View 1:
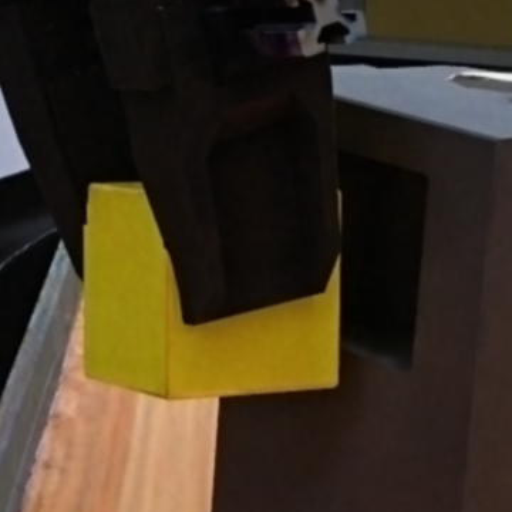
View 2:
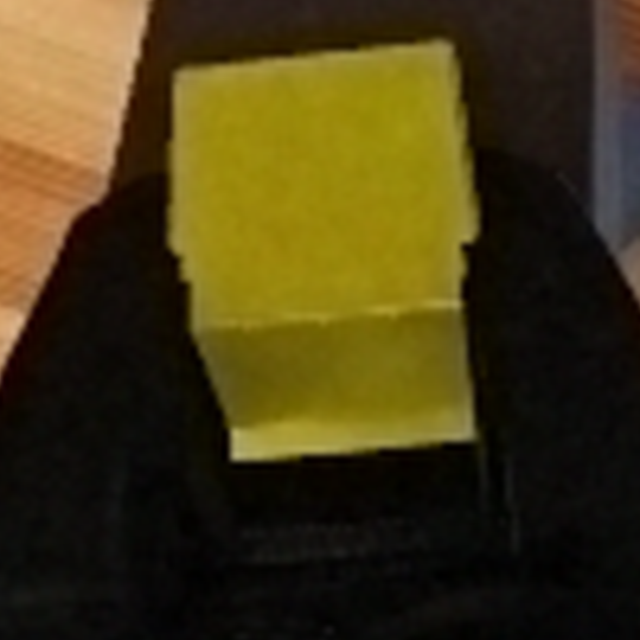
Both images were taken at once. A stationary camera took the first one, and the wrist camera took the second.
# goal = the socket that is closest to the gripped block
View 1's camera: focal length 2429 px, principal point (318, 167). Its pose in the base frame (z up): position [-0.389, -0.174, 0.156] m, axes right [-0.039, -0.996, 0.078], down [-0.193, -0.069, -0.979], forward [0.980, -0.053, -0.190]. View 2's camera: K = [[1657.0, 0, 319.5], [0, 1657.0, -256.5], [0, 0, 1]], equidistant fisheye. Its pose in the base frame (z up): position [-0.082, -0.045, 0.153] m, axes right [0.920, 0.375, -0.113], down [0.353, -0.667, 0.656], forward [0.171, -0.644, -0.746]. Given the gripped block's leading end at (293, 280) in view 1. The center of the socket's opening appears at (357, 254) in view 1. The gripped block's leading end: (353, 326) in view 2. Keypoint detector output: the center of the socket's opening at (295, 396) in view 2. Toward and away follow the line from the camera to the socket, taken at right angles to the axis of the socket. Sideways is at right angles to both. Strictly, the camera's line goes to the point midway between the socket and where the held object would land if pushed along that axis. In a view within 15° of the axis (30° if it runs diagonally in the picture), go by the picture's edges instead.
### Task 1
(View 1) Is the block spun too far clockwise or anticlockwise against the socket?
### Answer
anticlockwise

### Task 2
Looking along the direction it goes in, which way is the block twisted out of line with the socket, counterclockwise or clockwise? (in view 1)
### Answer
It's twisted 8° counterclockwise out of line.

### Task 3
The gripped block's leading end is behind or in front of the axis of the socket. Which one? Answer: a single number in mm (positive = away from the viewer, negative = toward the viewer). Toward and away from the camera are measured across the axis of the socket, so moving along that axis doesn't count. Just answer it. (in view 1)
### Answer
8.7

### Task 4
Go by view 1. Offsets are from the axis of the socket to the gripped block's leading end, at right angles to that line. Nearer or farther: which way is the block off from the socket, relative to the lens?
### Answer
Farther

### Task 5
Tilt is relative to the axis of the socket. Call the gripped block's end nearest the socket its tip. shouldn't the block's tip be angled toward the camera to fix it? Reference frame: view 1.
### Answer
no

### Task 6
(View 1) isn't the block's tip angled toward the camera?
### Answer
yes

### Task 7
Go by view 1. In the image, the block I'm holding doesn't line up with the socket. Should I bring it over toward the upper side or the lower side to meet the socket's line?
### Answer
upper

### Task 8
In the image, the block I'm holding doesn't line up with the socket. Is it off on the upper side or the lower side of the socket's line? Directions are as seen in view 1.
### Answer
lower

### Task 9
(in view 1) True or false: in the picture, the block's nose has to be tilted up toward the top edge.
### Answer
True
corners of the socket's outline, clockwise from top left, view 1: (305, 139), (428, 175), (411, 374), (290, 328)
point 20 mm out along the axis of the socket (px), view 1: (253, 266)
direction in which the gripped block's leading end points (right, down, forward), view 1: [0.85, -0.02, 0.52]
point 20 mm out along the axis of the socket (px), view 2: (239, 305)
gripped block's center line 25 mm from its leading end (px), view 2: (325, 201)
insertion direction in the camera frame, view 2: [0.26, 0.74, 0.62]
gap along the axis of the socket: 6.0 mm
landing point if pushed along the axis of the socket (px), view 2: (367, 352)
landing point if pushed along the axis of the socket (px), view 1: (323, 276)
